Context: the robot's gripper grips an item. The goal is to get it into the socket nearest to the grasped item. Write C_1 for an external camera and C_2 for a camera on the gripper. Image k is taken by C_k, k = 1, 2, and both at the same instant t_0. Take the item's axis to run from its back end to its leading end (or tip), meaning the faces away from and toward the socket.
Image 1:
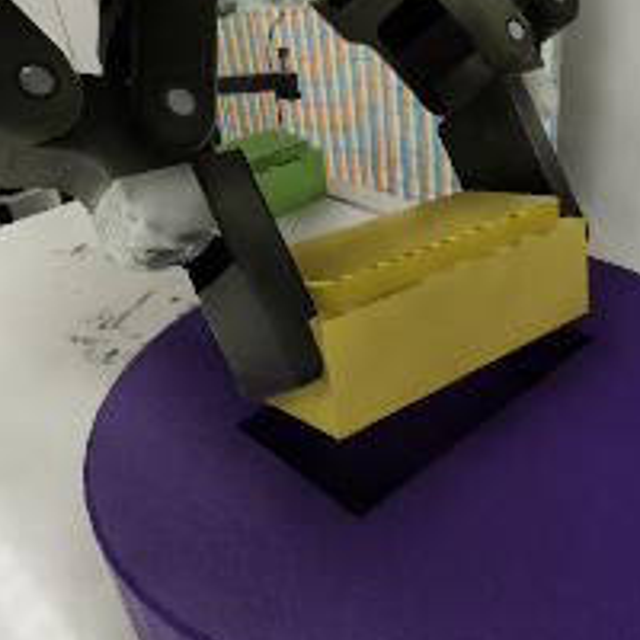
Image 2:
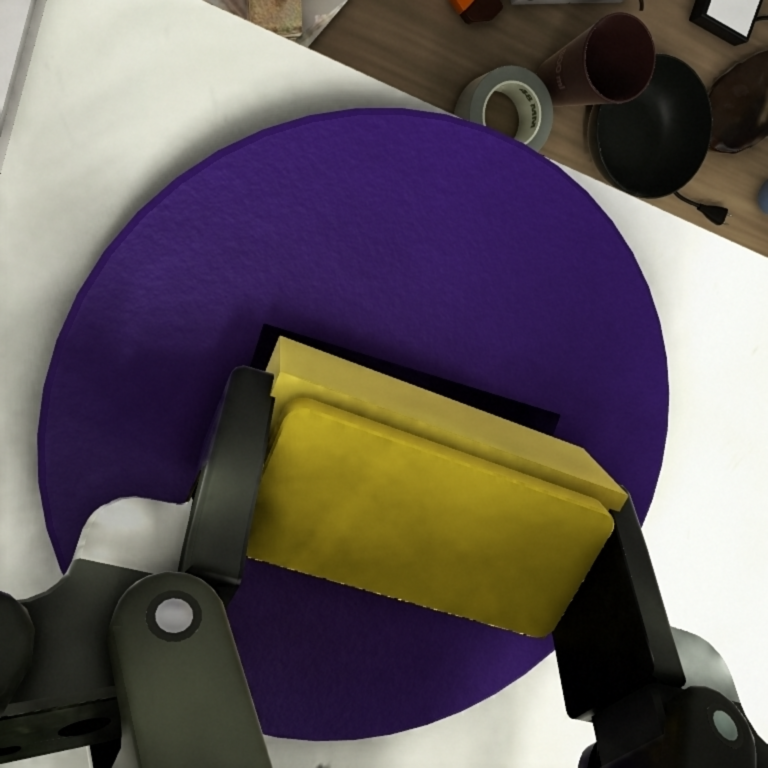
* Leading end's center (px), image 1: (419, 347)
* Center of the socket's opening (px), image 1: (422, 380)
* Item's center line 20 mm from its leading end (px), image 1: (407, 248)
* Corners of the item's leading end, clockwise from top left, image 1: (237, 387), (471, 287), (588, 311), (339, 440)
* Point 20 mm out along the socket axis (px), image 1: (417, 292)
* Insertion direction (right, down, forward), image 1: [0.10, 0.85, 0.52]
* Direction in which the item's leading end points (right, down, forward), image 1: [0.14, 0.93, 0.34]
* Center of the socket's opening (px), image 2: (396, 453)
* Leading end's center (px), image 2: (406, 467)
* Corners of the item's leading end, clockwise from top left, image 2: (279, 335), (583, 448), (511, 577), (218, 488)
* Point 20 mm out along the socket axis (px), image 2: (431, 488)
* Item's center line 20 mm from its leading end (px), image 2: (427, 522)
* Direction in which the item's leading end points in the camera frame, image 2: [-0.14, -0.34, 0.93]
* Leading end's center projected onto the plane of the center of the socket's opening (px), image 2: (394, 455)
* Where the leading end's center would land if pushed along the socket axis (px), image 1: (421, 378)
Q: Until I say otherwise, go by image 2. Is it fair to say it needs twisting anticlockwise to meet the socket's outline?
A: Yes
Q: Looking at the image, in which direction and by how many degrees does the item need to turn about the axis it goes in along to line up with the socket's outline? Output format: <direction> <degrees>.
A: counterclockwise 3
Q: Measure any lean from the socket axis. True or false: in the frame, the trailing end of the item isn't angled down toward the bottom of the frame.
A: False
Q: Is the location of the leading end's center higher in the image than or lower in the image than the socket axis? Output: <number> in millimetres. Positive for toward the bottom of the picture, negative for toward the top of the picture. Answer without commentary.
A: 0.4
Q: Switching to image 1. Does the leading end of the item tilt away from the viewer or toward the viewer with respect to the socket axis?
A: Toward
